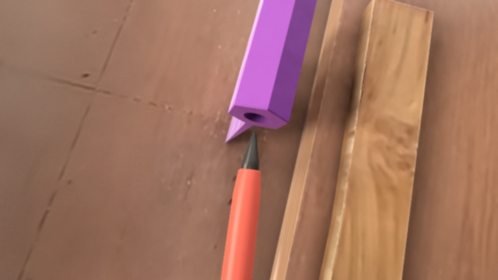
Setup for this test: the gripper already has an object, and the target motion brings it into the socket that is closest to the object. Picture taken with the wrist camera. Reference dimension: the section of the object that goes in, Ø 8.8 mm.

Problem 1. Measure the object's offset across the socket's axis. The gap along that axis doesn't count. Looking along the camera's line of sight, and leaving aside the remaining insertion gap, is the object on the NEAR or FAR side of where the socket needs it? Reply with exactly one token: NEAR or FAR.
NEAR

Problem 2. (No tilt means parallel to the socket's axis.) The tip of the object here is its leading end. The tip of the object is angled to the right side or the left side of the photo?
It is angled to the left side.

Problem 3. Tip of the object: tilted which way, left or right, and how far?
7° to the left

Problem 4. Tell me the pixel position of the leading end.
(254, 130)

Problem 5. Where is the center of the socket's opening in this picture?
(256, 118)

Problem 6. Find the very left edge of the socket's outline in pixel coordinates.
(243, 114)

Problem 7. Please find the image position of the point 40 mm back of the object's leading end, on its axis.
(239, 257)

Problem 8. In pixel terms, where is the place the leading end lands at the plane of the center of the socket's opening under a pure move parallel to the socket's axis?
(258, 116)

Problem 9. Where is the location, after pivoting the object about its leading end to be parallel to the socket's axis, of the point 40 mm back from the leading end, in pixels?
(222, 253)
